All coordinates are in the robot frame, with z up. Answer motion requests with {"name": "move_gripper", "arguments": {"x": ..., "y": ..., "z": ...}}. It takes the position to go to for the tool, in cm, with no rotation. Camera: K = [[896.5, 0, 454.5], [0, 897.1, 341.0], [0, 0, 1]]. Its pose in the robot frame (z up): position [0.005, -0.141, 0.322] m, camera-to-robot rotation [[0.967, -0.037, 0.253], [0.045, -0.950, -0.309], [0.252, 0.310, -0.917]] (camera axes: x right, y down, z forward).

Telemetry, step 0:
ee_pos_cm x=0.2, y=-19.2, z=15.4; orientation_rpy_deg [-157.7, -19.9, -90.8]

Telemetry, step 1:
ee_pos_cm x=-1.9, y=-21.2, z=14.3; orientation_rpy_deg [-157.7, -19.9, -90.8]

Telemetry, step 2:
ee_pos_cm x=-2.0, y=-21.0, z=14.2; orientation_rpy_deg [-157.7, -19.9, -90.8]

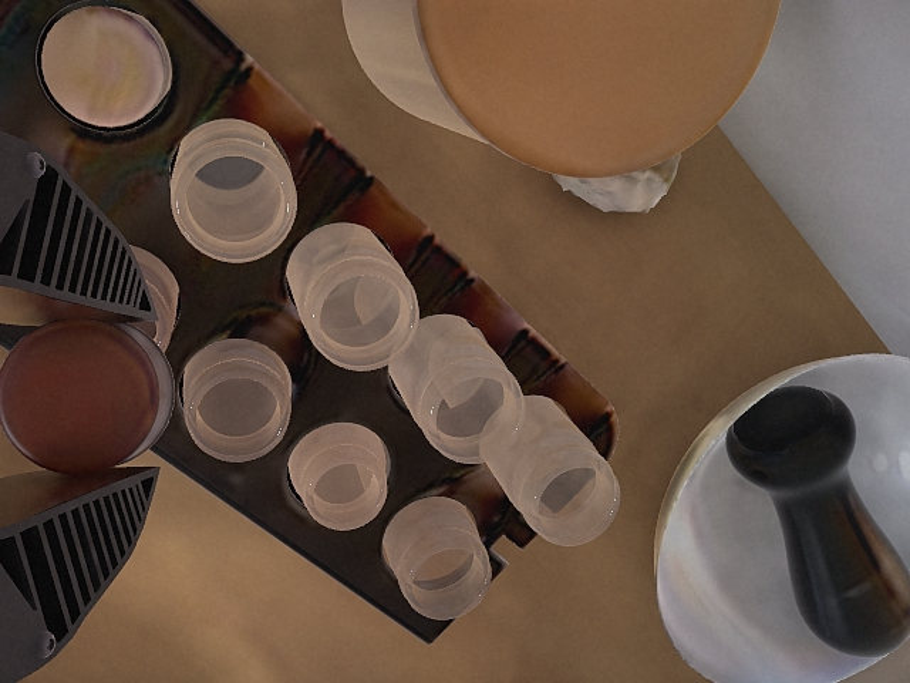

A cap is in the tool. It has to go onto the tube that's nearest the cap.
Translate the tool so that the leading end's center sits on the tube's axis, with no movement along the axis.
{"name": "move_gripper", "arguments": {"x": -2.0, "y": -20.7, "z": 14.2}}
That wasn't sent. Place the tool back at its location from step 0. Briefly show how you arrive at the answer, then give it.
Now at x=-2.0, y=-21.0, z=14.2
Move by x=2.2, y=1.8, z=1.2
x: -2.0 + 2.2 = 0.2
y: -21.0 + 1.8 = -19.2
z: 14.2 + 1.2 = 15.4
So: {"name": "move_gripper", "arguments": {"x": 0.2, "y": -19.2, "z": 15.4}}
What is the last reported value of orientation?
[-157.7, -19.9, -90.8]
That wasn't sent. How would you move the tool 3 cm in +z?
{"name": "move_gripper", "arguments": {"x": -2.0, "y": -21.0, "z": 17.2}}
